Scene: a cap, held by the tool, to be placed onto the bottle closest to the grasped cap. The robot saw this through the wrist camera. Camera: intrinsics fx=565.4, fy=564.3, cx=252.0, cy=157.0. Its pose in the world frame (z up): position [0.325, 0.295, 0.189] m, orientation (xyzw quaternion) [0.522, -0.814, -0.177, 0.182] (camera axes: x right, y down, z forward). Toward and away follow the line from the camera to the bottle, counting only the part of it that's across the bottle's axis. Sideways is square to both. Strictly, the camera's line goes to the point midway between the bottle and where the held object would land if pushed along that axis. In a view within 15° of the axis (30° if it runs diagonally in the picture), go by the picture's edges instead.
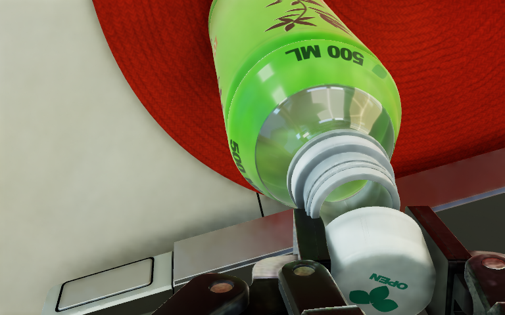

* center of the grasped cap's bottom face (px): (368, 245)
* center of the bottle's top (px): (356, 212)
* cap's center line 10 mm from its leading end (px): (374, 271)
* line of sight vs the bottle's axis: 38.1°
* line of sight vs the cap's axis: 45.2°
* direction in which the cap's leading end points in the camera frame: [0.00, -0.58, 0.82]
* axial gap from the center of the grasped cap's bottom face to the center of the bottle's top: 0.005 m
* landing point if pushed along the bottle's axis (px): (363, 234)
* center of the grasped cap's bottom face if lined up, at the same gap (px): (361, 222)
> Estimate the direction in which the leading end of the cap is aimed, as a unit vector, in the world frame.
[0.06, -0.14, -0.99]
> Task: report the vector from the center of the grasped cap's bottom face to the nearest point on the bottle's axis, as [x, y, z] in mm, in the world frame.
[8.2, -0.6, 0.0]
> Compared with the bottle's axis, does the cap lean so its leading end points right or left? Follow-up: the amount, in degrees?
8.3° right
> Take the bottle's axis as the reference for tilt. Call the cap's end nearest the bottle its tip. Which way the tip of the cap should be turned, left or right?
It should be turned to the left.
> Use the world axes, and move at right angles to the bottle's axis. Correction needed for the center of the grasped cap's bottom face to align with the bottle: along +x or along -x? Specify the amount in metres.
0.008 m +x
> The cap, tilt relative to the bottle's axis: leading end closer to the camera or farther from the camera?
closer
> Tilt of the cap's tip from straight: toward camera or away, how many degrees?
Toward, 3.1°
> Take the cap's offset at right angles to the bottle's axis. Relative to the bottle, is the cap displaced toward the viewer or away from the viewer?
Away from the viewer
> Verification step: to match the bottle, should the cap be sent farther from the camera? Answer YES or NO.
NO
